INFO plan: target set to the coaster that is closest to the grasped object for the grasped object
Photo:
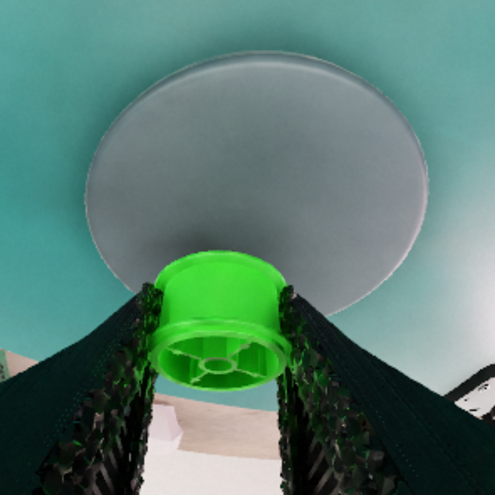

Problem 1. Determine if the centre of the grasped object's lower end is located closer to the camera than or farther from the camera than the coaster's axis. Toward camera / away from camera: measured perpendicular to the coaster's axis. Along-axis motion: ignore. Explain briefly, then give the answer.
Leading end at [220, 291], coaster at [261, 239]
Gap along the axis ≈ 15.8 mm
Pushed straight on, it lands at [221, 248]
Its miss has a component of 8.0 px farther from the camera
Scale that way ≈ 2.5 px/mm
Offset = 8.0 / 2.5 = 3.2 mm
Answer: Farther
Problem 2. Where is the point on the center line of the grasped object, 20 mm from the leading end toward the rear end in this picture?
[218, 359]
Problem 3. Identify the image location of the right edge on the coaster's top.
[392, 231]
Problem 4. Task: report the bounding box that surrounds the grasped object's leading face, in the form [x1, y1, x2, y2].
[155, 246, 286, 326]
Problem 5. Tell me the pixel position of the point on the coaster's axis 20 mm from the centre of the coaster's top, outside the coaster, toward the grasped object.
[266, 295]
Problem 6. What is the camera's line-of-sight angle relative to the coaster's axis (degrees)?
44°
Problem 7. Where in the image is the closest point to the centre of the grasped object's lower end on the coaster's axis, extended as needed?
[265, 282]
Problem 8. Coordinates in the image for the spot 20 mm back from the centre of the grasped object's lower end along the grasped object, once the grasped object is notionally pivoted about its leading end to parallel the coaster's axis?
[218, 358]
